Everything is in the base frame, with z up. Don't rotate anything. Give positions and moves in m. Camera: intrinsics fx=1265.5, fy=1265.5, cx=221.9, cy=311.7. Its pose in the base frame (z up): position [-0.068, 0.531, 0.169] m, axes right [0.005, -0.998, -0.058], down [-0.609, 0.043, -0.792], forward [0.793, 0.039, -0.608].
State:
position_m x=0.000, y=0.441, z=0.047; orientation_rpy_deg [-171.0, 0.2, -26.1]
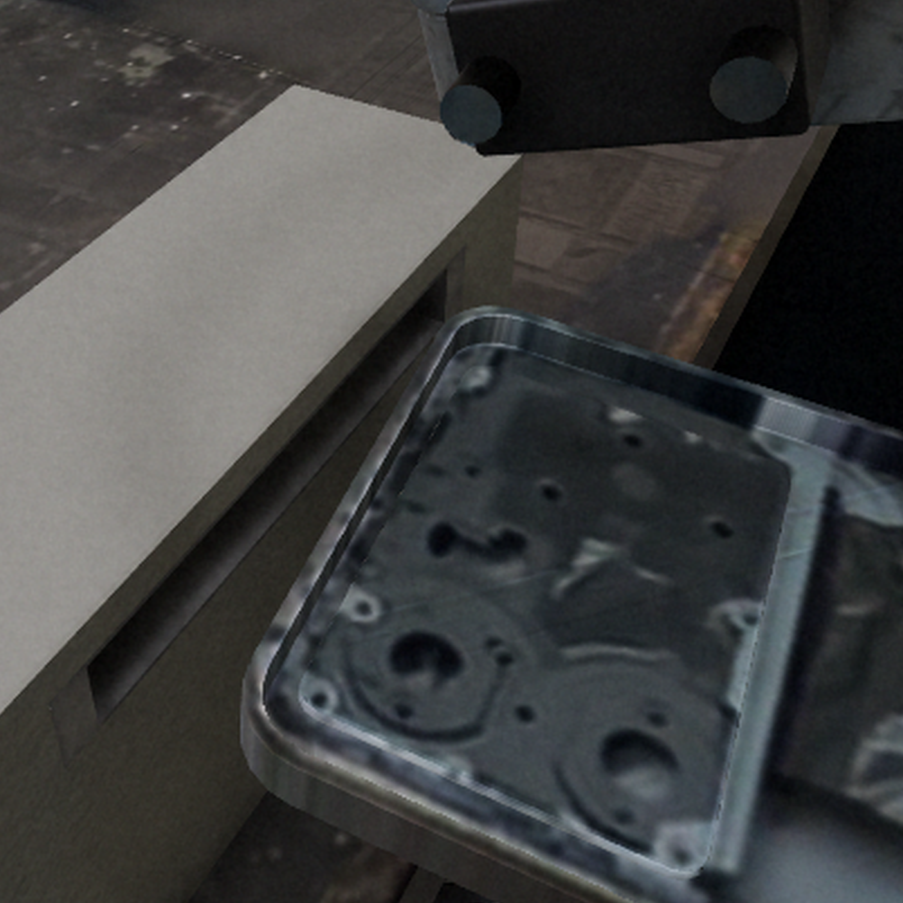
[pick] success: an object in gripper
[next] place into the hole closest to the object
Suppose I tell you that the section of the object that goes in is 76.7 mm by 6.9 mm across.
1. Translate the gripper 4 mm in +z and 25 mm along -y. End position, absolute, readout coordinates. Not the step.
x=0.000, y=0.416, z=0.051
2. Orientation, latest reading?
[-171.0, 0.2, -26.1]
